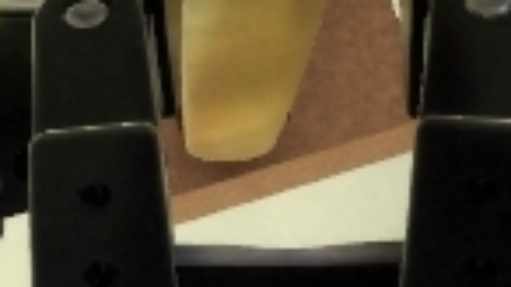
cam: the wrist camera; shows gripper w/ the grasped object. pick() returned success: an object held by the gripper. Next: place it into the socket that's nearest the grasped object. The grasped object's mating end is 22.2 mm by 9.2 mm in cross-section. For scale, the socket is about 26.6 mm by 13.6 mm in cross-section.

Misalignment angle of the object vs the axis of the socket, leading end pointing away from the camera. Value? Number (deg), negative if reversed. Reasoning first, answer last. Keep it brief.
If it were straight, the object would be seen about 15° from end-on
It's seen about 14° from end-on
Its tail end leans 15 - 14 = 1° towards the camera, so its leading end points away from the camera
Answer: 1
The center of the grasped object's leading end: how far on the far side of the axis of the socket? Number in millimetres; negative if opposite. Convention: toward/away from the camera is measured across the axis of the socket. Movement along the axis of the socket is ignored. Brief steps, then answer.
Leading end at (228, 142), socket at (233, 116)
Gap along the axis ≈ 2.1 mm
Pushed straight in, it lands at (228, 144)
Its miss has a component of 28.9 px towards the camera
Scale that way ≈ 4.06 px/mm
Offset = 28.9 / 4.06 = 7.1 mm
Answer: -7.1
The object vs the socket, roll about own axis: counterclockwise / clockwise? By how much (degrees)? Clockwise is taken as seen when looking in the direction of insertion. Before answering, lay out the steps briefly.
Across its leading end, its midline runs from (197, 143) to (259, 140)
Matched to the socket, that would run from (198, 151) to (258, 133)
So it's rolled about 15° clockwise
Answer: clockwise, 15°
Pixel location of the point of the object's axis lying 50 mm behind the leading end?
(239, 82)
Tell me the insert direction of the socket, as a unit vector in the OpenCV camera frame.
[-0.02, 0.36, 0.93]
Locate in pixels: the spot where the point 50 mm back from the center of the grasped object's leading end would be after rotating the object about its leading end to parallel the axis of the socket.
(237, 77)
